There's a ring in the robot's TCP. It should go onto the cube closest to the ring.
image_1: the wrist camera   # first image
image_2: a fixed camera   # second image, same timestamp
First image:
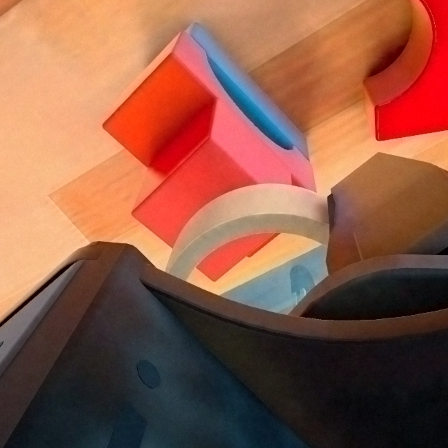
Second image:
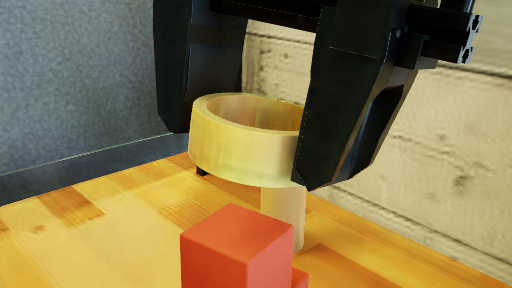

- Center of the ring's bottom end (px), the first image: (270, 280)
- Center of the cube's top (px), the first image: (212, 216)
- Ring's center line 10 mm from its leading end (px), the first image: (271, 306)
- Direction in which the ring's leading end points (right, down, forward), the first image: [0.00, -0.46, 0.89]
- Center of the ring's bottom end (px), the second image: (256, 158)
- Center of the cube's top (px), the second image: (237, 228)
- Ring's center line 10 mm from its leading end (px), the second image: (261, 127)
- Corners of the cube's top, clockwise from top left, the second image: (177, 233), (230, 200), (295, 223), (247, 263)
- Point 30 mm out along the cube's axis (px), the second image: (237, 149)
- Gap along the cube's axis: 32.3 mm
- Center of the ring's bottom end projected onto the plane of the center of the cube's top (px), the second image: (255, 249)
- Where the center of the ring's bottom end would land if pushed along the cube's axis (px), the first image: (268, 204)
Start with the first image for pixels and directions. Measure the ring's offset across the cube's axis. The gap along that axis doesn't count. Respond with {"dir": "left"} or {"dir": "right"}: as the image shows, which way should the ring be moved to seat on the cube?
{"dir": "left"}
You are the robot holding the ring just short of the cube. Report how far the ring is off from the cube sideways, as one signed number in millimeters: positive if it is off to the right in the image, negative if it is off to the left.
+13.7 mm
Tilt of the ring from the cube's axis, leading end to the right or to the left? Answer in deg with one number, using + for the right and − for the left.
0
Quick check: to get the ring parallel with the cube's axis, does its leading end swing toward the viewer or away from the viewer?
Toward
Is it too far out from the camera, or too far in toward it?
Too far in toward the camera, 4.3 mm.
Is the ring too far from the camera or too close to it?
Too close to the camera, by 4.3 mm.
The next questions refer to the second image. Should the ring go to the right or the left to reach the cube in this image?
The left
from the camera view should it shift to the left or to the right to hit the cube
to the left
